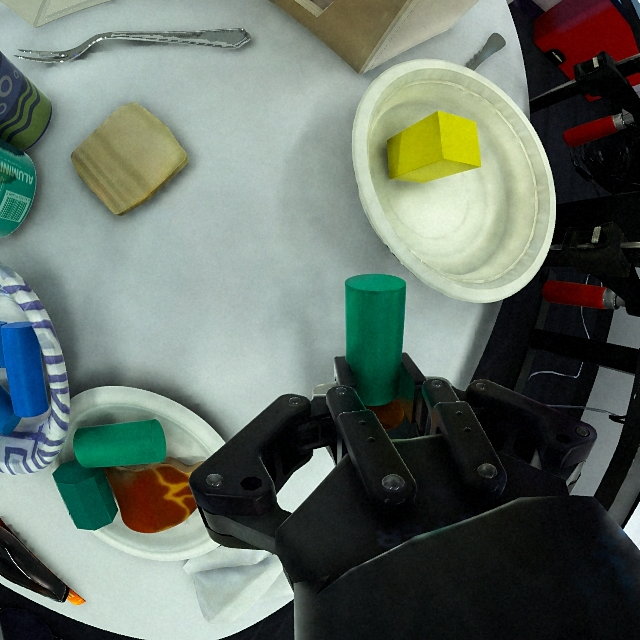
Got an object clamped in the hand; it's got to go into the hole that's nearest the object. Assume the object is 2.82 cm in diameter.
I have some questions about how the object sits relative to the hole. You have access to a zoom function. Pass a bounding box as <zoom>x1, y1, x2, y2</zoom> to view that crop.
<zoom>220, 250, 490, 520</zoom>
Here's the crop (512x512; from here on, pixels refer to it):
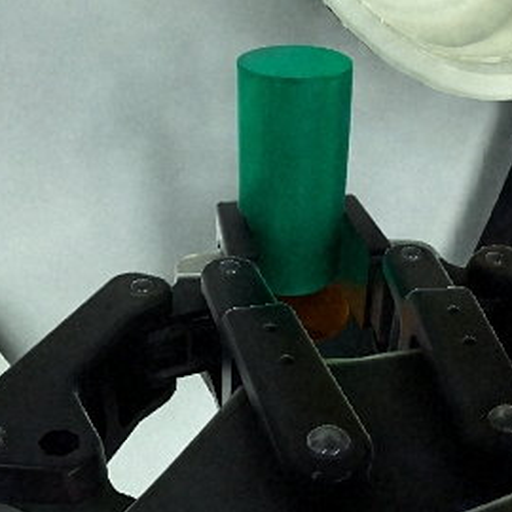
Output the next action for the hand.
Move the object 2.9 mm right and 8.1 mm toward the camera. Then guide it straight in.
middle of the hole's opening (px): (296, 306)
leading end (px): (288, 266)
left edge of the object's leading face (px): (238, 263)
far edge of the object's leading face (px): (290, 238)
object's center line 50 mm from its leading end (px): (294, 96)
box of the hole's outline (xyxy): [243, 274, 348, 341]
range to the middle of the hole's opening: 17.4 cm
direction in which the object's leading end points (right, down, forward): [0.04, 0.92, 0.39]
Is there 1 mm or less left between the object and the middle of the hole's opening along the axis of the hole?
no
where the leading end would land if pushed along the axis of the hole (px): (287, 287)
